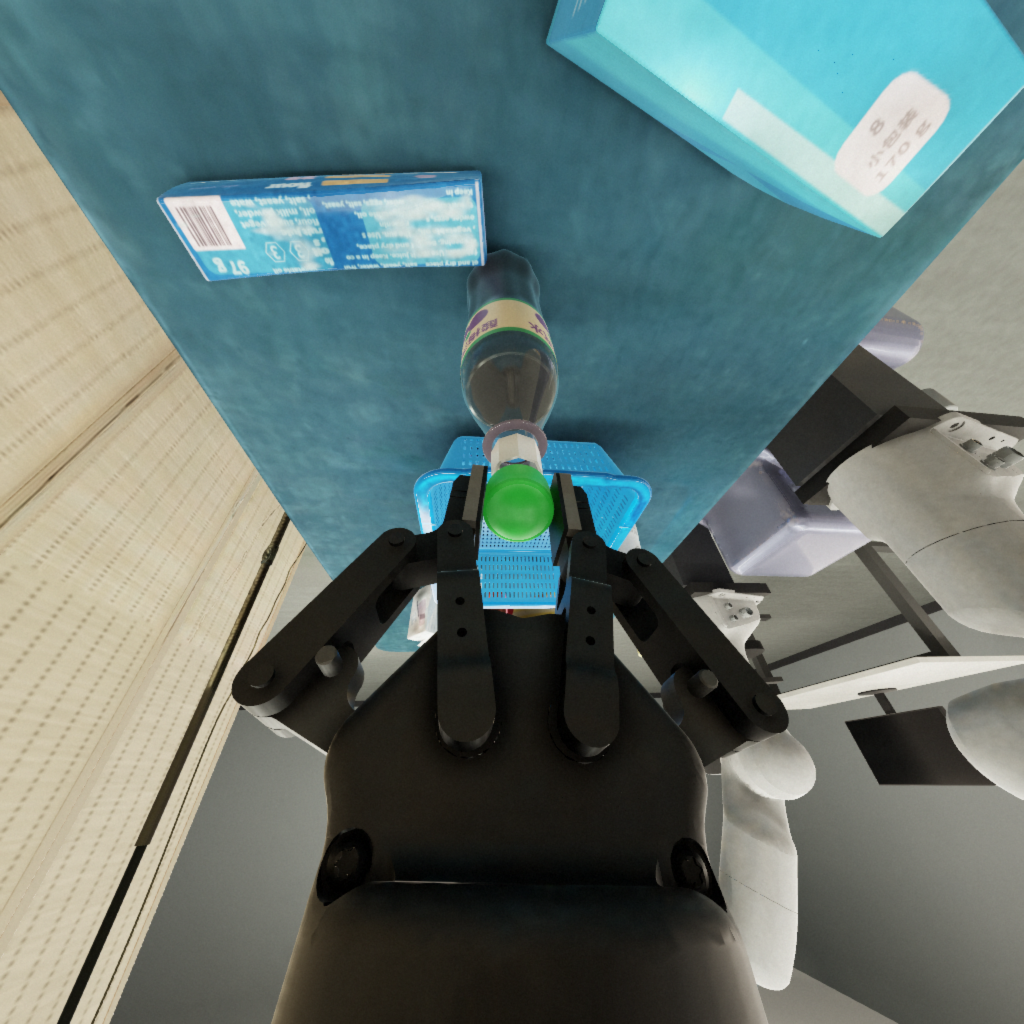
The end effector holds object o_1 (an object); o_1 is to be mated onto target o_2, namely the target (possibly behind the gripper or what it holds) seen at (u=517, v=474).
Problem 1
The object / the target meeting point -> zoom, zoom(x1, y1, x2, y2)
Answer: zoom(460, 450, 580, 570)
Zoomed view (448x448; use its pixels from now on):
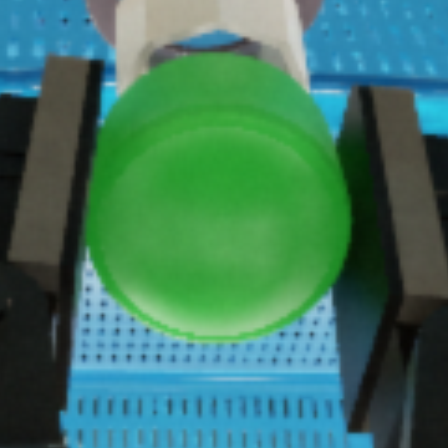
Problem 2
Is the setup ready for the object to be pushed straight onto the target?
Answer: No. Swing the object's back end 26° farther from the camera, pivoting on its leading end. Move the object 1.7 mm closer to the camera. Then guide it straight on.
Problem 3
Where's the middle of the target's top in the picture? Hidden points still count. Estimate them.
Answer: (213,92)
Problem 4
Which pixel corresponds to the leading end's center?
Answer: (214,168)
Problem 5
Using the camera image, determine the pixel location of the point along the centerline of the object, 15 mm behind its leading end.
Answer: (217,220)
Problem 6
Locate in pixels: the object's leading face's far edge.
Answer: (222,274)
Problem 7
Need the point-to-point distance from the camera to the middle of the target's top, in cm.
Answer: 17.0 cm
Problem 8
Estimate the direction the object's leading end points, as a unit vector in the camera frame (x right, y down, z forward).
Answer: [-0.01, -0.45, 0.90]
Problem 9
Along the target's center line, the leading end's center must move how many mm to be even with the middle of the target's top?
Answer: 11.5 mm
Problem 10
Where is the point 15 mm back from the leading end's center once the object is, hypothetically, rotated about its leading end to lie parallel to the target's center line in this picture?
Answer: (221,263)
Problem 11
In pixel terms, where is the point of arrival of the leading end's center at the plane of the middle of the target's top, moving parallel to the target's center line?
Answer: (209,102)
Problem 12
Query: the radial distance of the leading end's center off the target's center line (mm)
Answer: 1.8 mm
